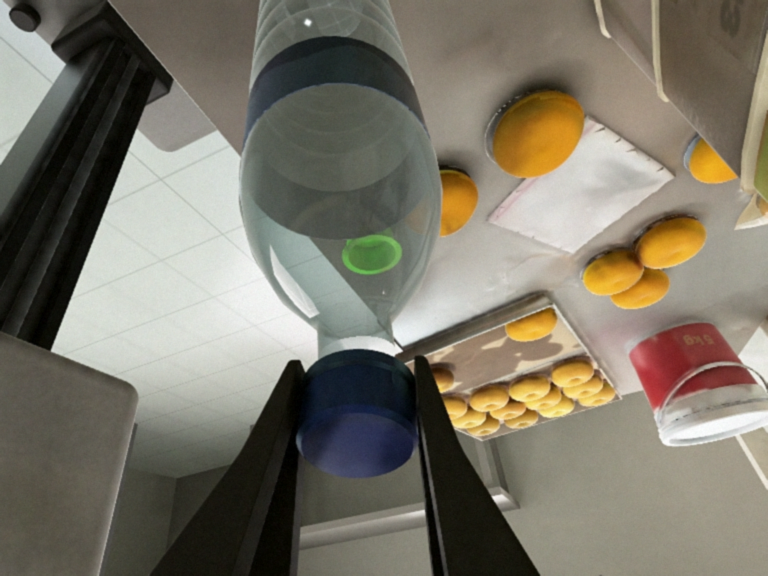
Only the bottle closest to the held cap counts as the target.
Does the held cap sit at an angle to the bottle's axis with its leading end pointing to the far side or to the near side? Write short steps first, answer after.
If it were straight, the held cap would be seen about 67° from end-on
It's seen about 50° from end-on
Its tail end leans 67 - 50 = 17° to the near side, so its leading end points to the far side
Final answer: Far side
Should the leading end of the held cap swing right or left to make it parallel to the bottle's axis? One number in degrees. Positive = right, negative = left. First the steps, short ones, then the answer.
Leading end at (359, 389)
20 mm back along its center line: (357, 448)
If it were straight, that would be at (365, 456)
The difference has a component of 6.9 px left
At about 3.64 px/mm, that's 6.9 / 3.64 = 1.9 mm
Its tail end leans asin(1.9 / 20) = 5° that way, so its leading end points right
Final answer: -5
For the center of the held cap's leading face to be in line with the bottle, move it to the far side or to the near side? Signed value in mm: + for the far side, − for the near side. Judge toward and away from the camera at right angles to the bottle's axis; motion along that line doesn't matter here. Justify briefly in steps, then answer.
Leading end at (359, 389), bottle at (357, 355)
Gap along the axis ≈ 13.5 mm
Pushed straight on, it lands at (356, 351)
Its miss has a component of 5.0 px to the near side
Scale that way ≈ 1.42 px/mm
Offset = 5.0 / 1.42 = 3.5 mm
Final answer: 3.5
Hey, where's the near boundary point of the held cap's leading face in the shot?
(357, 348)
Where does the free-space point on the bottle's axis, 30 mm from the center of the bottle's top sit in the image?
(365, 447)
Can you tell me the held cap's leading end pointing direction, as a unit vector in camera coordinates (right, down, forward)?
[-0.02, -0.60, 0.80]
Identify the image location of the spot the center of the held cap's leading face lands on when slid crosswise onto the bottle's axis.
(360, 394)
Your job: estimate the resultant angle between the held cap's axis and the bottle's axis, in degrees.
18°
